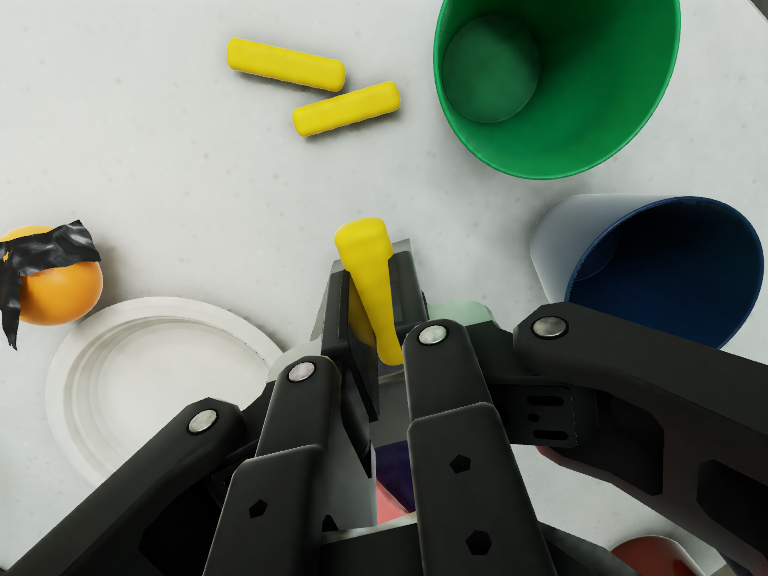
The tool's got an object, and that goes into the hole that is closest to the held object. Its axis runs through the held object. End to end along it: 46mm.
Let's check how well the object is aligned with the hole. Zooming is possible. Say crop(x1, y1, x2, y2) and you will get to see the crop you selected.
crop(310, 190, 540, 420)
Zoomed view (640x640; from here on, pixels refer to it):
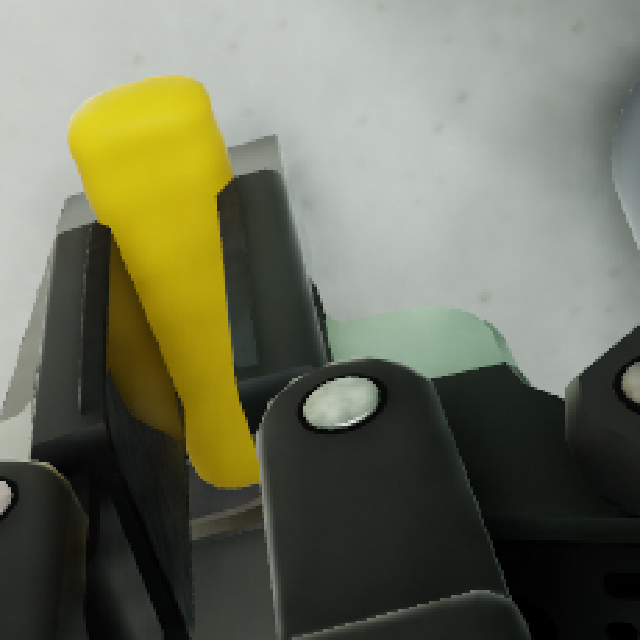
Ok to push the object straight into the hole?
Not yet. Swing the object's rear end 8° farther from the camera, pivoting on its leading end. Move the object 6 mm left and 3 mm farther from the camera. Then slide it straight in.
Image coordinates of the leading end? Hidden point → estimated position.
(261, 466)
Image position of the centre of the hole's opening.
(206, 486)
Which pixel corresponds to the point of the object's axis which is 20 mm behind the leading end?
(209, 318)
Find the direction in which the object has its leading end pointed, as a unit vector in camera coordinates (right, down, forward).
[0.28, 0.82, 0.50]
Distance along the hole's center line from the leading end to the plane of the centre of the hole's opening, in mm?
2 mm
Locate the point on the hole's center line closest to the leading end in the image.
(200, 471)
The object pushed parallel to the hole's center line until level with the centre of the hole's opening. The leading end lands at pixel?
(267, 482)
